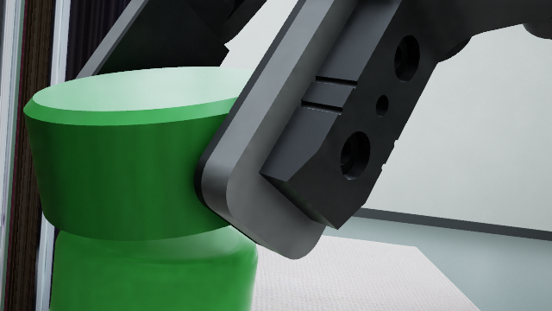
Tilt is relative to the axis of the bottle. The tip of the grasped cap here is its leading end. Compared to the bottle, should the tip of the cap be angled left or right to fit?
Left.
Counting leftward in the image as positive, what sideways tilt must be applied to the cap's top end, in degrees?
-12°
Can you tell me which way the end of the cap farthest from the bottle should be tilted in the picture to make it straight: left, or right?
Right
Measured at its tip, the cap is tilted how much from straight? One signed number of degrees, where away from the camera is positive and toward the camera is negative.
+8°
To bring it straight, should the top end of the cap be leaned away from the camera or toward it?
Lean it 8 degrees away from the camera.
